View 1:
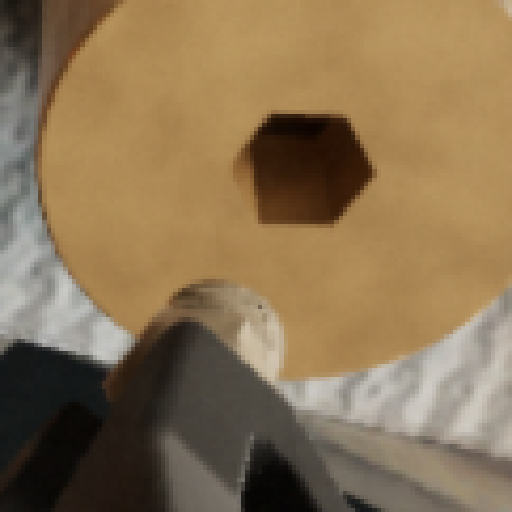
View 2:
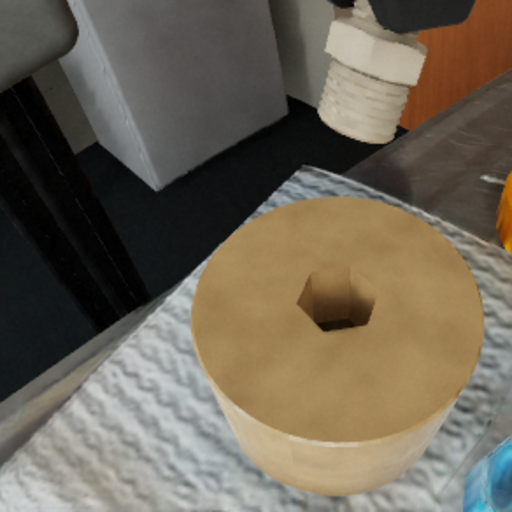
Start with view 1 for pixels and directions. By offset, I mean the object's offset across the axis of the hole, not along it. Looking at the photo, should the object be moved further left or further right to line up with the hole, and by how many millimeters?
Further right, 11 mm

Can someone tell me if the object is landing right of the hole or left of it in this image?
It's landing left of it.

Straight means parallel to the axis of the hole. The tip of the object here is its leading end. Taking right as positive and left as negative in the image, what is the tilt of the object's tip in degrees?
13°

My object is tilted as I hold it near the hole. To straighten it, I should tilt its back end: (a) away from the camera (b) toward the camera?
a

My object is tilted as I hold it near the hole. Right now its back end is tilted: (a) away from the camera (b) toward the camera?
b

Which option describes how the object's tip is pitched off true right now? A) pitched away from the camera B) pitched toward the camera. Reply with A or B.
A

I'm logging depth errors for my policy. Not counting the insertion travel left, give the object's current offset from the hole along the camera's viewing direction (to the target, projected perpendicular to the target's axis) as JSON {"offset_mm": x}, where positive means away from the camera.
{"offset_mm": -3}

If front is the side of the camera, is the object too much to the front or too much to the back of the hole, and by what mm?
Too much to the front, 3 mm.
